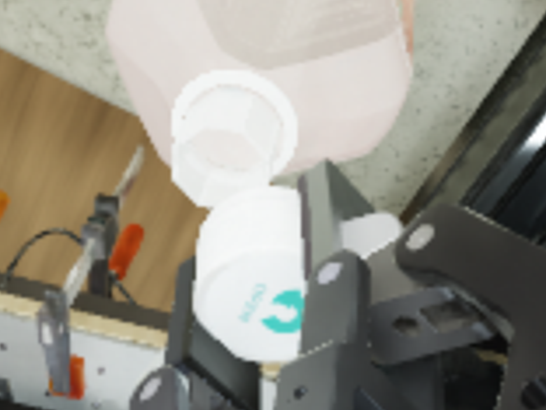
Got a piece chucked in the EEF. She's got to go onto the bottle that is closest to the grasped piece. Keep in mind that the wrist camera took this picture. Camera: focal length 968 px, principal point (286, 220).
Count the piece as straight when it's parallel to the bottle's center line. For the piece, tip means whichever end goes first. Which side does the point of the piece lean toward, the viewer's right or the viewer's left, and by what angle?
The viewer's left, 7°

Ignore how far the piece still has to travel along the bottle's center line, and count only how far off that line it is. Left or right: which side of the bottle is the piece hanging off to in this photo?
right
